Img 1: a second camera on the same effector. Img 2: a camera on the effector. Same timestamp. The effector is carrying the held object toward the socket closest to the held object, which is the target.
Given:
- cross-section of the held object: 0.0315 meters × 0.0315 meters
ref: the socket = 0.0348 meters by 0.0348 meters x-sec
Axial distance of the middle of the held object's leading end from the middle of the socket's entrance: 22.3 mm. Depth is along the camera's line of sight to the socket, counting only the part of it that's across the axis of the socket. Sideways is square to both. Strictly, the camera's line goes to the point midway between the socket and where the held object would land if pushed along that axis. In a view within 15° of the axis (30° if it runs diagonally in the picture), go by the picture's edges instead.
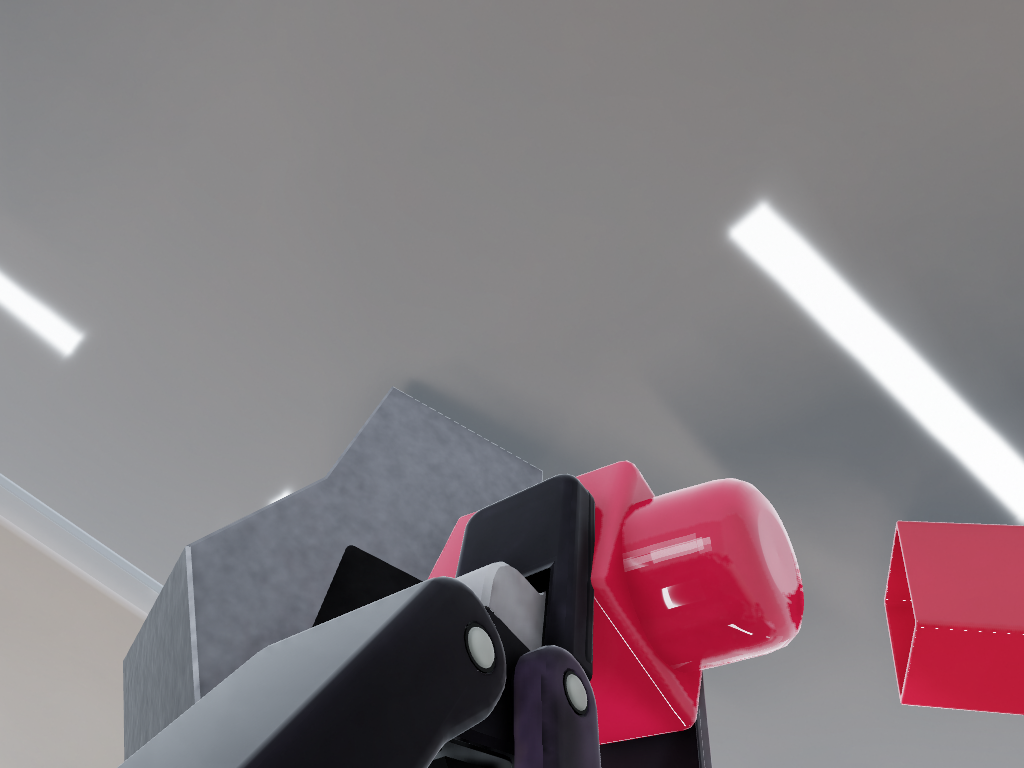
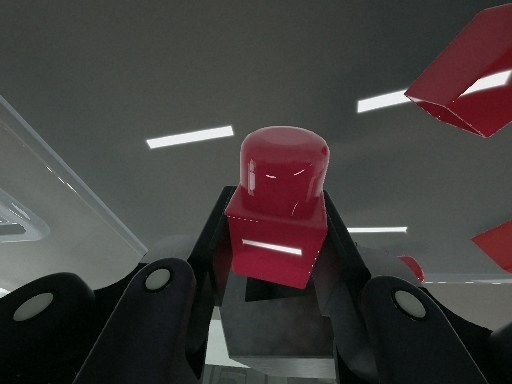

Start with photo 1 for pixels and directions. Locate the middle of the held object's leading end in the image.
[479, 633]
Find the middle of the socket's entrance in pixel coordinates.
[397, 649]
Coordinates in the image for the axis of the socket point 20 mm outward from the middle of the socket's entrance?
[442, 603]
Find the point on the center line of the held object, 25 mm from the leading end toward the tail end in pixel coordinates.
[596, 602]
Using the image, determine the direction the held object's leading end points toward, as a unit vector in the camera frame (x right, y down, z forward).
[-0.81, 0.35, 0.48]
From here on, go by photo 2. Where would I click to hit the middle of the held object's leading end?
[272, 249]
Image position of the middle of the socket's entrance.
[273, 266]
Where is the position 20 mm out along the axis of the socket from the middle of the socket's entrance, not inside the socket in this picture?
[260, 247]
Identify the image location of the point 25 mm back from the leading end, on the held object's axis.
[276, 213]
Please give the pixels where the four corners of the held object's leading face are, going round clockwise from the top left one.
[249, 220], [305, 230], [305, 290], [231, 273]
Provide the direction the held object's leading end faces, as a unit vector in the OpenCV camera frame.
[0.00, 0.79, 0.62]
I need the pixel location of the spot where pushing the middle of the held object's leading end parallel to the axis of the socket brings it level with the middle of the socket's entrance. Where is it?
[286, 271]
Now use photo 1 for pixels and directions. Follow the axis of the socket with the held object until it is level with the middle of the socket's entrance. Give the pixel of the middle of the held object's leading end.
[425, 682]
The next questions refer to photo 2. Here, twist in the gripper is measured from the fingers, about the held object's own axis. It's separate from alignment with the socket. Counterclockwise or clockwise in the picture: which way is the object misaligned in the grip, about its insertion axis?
clockwise
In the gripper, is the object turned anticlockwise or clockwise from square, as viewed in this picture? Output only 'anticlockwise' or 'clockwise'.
clockwise
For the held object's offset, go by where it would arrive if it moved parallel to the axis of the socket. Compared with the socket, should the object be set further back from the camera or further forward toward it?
Further back
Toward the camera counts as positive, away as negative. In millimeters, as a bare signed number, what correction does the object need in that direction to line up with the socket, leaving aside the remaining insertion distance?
-7
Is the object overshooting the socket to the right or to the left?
right
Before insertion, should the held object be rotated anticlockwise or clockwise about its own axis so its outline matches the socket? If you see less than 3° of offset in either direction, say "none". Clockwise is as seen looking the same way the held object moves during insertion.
Anticlockwise
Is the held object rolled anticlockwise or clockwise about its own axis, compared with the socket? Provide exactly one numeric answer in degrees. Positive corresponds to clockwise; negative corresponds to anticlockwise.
9
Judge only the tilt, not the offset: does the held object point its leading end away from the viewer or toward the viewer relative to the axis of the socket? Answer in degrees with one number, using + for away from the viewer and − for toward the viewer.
13
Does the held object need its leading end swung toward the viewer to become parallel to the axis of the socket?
Yes
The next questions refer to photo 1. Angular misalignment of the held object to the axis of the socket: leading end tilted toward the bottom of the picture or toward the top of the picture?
Up
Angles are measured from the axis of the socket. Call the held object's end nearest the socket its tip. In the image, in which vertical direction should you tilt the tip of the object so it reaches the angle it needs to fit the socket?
Down
